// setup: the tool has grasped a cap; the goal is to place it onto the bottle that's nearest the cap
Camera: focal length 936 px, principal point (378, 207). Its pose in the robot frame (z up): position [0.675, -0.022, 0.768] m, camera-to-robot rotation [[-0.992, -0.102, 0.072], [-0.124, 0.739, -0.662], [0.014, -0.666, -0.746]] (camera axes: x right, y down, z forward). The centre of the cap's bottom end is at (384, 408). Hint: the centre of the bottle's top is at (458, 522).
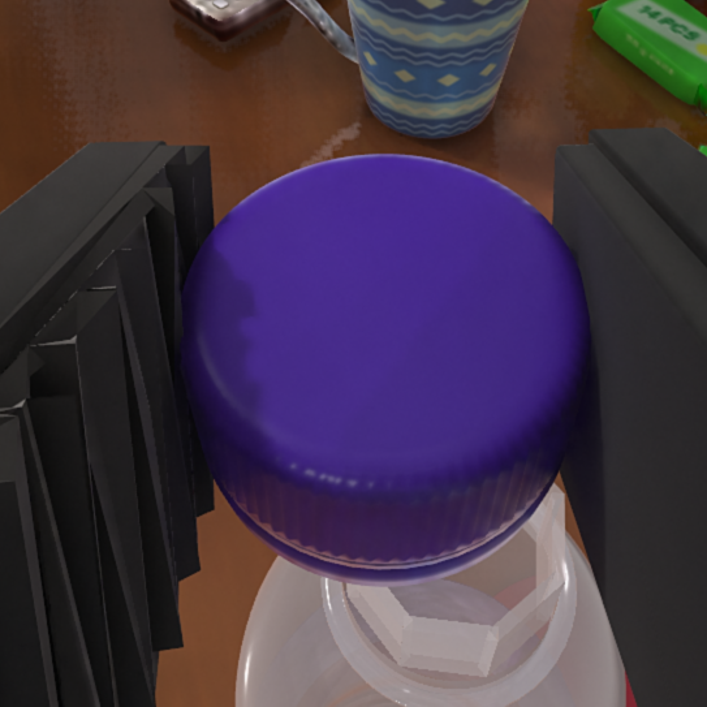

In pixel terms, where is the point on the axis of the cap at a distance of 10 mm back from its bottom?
(384, 342)

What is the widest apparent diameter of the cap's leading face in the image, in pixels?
358

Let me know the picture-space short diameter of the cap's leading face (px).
318

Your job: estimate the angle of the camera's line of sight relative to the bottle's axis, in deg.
24

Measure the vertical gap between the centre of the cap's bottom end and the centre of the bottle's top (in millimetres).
28

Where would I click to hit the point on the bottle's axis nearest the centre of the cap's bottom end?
(483, 386)

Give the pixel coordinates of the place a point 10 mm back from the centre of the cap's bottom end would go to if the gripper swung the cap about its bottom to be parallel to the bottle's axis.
(386, 342)

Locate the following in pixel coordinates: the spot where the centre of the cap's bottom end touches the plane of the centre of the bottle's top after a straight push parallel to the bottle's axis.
(379, 542)

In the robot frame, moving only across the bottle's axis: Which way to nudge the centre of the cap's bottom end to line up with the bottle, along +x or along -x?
-x

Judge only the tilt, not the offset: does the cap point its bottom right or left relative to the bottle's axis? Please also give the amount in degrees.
1 degree right

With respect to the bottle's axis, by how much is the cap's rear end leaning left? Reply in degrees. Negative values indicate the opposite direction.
1

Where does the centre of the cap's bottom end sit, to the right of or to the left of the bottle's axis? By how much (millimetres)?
8 mm left

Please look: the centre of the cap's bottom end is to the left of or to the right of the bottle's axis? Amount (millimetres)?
8 mm left

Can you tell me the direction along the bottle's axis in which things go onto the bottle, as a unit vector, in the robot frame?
[0.00, 0.00, -1.00]

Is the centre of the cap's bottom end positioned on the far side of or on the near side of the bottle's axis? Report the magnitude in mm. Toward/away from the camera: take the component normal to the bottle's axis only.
3 mm to the near side

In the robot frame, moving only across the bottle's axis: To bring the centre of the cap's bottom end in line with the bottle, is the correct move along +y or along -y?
-y

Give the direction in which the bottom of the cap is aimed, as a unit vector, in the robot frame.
[-0.02, 0.00, -1.00]
